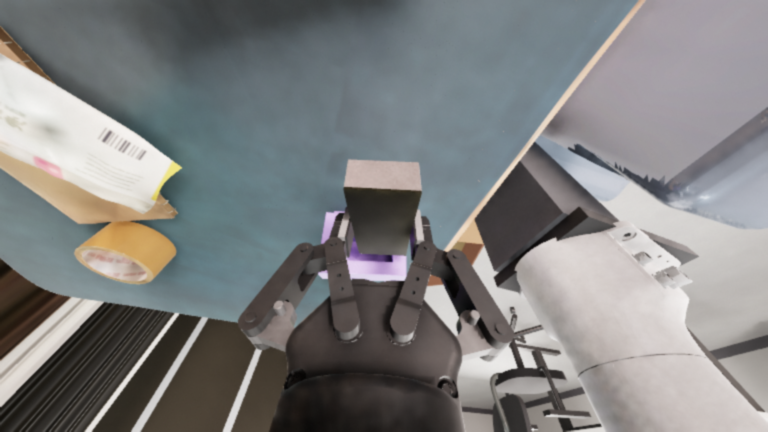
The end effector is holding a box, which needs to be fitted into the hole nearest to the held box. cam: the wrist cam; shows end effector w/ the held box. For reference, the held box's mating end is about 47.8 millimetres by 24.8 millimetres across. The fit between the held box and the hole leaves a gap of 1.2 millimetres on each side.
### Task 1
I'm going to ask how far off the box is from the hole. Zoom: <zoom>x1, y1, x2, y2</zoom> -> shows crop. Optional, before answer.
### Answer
<zoom>300, 160, 450, 310</zoom>
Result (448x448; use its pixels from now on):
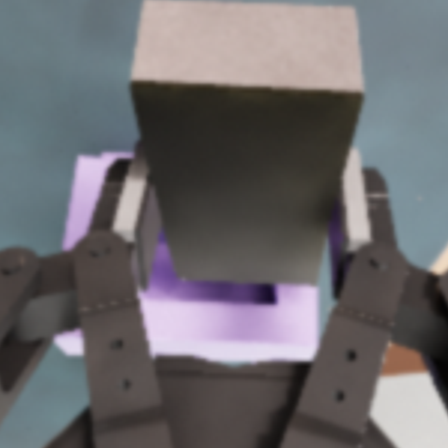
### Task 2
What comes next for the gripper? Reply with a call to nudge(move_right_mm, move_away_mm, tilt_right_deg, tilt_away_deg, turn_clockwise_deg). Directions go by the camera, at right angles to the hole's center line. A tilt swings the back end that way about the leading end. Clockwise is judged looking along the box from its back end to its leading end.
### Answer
nudge(-14.7, -2.2, 0, -3, -1)
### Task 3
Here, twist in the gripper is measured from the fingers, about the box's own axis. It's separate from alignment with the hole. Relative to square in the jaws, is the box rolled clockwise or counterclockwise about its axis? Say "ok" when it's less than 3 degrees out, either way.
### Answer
ok
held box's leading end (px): (248, 249)
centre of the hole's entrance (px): (207, 264)
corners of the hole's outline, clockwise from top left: (141, 226), (278, 232), (277, 305), (132, 299)
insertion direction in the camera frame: [-0.01, 0.45, 0.89]
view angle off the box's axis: 22.7 degrees
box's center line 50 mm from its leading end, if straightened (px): (251, 188)
